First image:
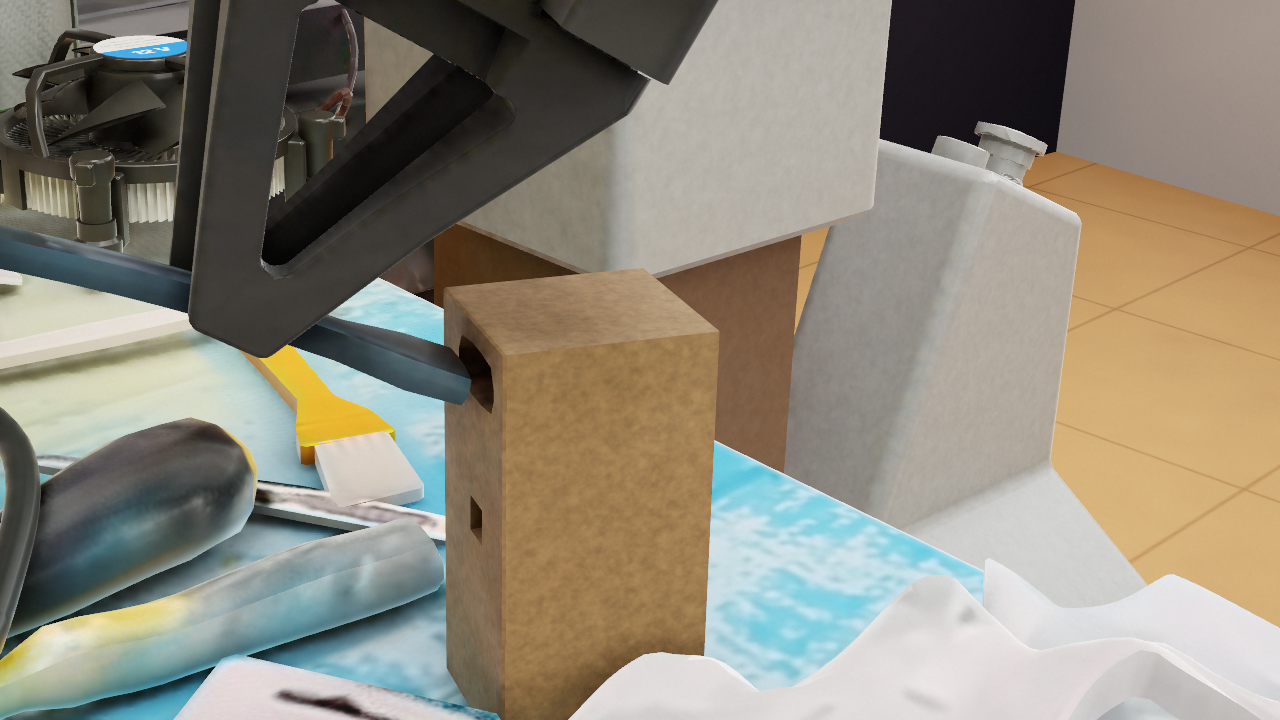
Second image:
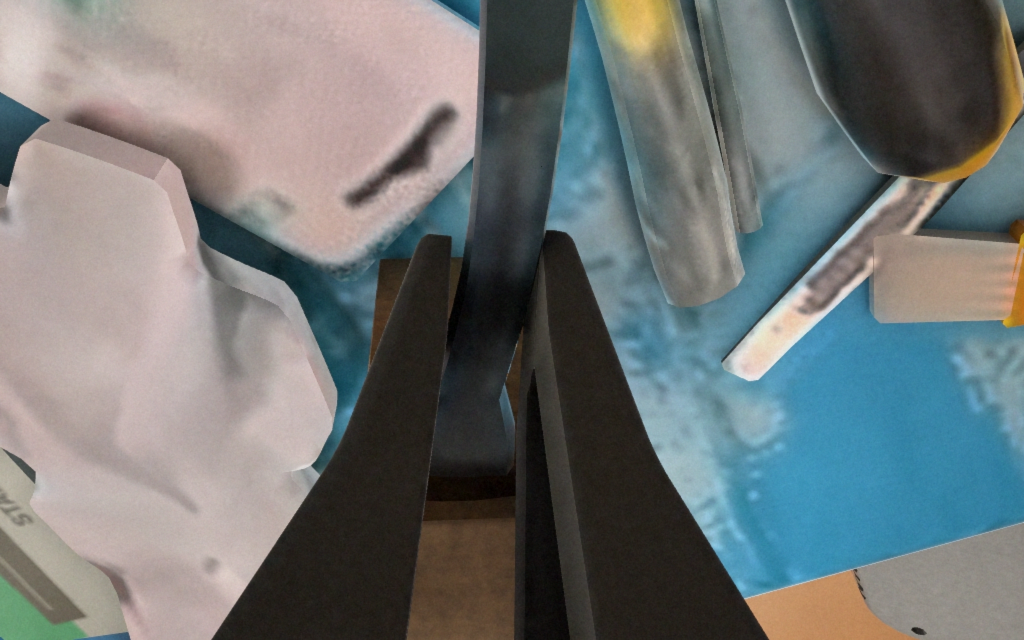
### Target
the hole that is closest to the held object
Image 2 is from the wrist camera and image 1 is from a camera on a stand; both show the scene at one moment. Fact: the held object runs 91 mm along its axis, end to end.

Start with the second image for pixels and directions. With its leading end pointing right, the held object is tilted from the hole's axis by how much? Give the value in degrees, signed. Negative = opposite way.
-4
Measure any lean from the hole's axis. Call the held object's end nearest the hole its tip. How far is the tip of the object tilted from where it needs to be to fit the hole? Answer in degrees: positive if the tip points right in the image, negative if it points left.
-4°
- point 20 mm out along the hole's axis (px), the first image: (363, 385)
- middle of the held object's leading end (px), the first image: (457, 376)
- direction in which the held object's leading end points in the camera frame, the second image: [-0.10, 0.61, 0.79]
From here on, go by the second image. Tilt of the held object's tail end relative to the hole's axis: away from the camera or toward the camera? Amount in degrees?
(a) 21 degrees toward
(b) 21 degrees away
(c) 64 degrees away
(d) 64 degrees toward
a
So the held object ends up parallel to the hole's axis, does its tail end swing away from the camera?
yes
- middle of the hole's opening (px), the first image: (475, 372)
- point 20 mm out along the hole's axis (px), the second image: (456, 368)
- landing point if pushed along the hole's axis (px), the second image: (456, 478)
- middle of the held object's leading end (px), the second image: (455, 460)
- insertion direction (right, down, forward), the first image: [0.93, -0.11, 0.35]
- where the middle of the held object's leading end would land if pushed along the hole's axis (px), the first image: (476, 374)
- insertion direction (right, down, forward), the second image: [-0.01, 0.85, 0.53]
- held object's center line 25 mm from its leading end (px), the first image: (320, 339)
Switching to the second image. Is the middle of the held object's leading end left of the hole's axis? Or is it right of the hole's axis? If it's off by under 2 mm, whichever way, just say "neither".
neither
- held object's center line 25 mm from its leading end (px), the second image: (466, 364)
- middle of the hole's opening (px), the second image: (459, 478)
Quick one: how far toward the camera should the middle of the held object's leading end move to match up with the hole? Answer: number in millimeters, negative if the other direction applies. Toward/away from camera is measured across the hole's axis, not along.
0.1
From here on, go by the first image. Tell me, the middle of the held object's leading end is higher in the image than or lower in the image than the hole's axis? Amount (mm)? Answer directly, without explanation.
lower, 0.2 mm
